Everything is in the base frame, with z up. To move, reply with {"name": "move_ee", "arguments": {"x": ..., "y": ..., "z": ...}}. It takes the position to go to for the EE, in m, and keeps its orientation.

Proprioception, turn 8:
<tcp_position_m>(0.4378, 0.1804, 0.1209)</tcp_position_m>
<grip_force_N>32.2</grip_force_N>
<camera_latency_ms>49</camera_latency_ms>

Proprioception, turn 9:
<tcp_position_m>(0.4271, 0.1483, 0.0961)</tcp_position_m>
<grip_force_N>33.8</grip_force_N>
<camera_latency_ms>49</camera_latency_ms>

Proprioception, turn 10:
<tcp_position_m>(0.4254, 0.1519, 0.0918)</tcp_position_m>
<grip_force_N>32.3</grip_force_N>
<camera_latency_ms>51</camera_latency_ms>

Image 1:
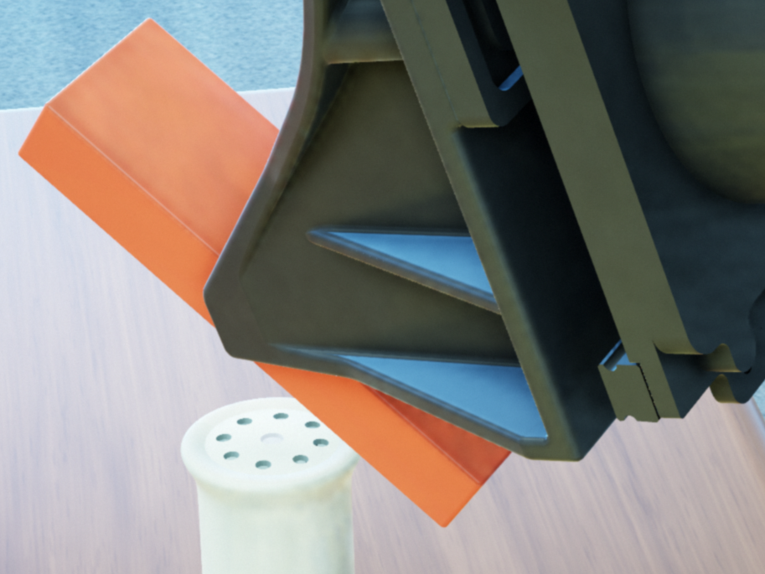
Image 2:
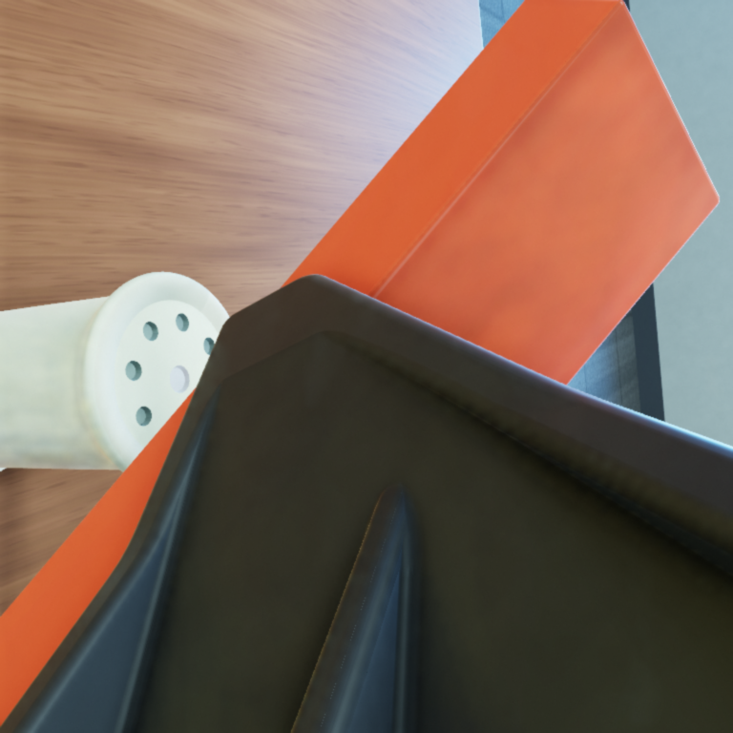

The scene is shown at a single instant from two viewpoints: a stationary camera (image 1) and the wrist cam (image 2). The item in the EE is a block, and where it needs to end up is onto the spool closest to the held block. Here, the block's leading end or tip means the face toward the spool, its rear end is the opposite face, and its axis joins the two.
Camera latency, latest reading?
51 ms
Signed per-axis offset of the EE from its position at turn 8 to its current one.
(-0.0124, -0.0285, -0.0291)
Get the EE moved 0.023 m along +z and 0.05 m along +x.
{"name": "move_ee", "arguments": {"x": 0.4754, "y": 0.1519, "z": 0.1148}}
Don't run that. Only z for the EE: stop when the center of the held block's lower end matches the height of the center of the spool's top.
{"name": "move_ee", "arguments": {"x": 0.4254, "y": 0.1519, "z": 0.0631}}
